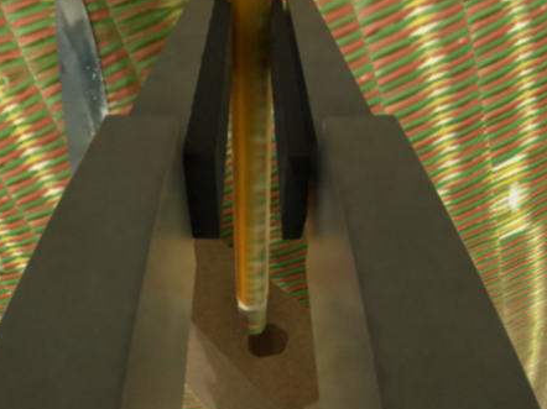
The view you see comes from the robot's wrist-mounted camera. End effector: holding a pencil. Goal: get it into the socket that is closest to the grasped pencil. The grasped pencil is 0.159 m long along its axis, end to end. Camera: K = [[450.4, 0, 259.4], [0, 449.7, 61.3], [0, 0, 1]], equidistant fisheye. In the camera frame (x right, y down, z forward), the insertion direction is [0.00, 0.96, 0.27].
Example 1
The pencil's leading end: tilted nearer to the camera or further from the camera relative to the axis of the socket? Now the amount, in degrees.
Further, 4 deg

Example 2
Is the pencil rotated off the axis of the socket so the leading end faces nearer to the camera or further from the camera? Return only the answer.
Further

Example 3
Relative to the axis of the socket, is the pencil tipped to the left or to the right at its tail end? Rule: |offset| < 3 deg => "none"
none

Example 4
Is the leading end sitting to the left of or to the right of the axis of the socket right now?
Left

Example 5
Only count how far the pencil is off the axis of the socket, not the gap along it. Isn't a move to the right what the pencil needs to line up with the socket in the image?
Yes
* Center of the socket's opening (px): x=265, y=339
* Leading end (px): x=252, y=327
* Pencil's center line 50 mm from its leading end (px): x=251, y=180
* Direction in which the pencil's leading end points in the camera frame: [0.00, 0.94, 0.34]
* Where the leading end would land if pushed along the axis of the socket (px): x=253, y=340
